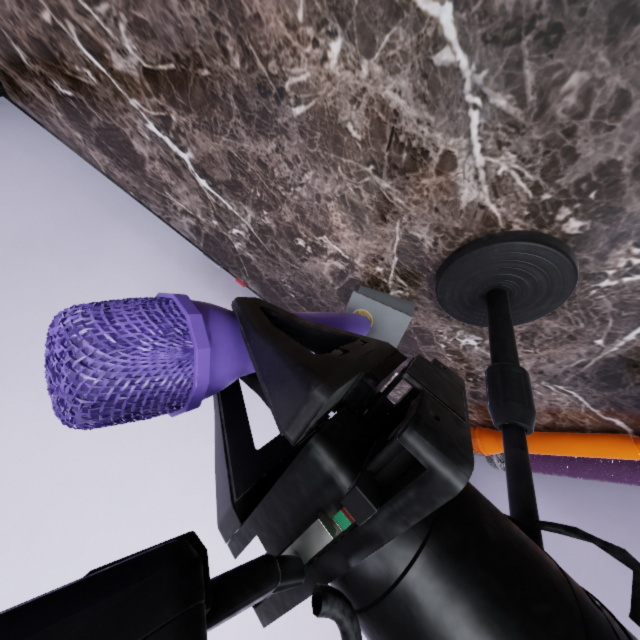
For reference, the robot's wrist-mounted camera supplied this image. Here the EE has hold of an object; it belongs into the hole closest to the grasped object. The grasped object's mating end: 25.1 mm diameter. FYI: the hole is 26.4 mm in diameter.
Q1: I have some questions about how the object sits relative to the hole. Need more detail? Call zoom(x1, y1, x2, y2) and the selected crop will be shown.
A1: zoom(310, 280, 410, 380)
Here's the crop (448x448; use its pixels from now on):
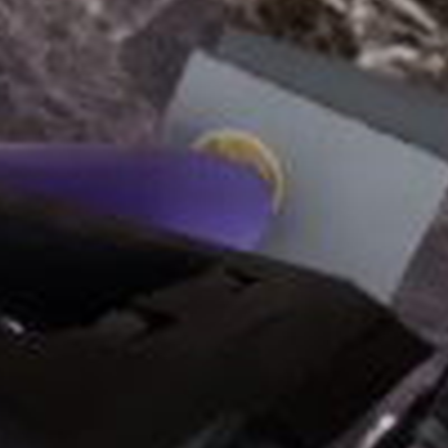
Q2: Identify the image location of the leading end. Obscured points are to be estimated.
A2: (230, 202)
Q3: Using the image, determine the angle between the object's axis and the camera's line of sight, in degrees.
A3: 22.8°
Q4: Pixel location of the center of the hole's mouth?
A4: (227, 183)
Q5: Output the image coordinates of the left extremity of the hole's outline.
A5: (180, 181)
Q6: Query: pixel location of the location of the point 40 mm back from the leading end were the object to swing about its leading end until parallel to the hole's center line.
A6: (197, 221)
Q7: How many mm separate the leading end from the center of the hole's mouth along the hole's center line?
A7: Can't tell exactly from nearly end-on: probably 0 to 23 mm. A look from the side would help.
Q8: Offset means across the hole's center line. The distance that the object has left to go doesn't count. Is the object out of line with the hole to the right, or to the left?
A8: right
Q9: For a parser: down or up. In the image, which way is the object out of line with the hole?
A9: down
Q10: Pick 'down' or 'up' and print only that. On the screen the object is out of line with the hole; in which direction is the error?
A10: down
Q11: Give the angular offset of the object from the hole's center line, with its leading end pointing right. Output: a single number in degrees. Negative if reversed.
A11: 12.0
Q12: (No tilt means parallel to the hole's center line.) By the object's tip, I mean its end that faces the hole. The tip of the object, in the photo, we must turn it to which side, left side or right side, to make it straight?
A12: left
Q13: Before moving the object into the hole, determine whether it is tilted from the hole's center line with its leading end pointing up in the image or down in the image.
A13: down
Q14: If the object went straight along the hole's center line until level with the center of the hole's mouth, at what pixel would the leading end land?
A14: (234, 199)
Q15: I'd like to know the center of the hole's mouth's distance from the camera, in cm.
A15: 27.1 cm
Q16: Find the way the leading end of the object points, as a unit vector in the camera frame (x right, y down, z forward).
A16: [0.55, -0.04, 0.83]
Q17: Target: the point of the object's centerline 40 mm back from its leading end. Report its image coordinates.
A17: (163, 212)
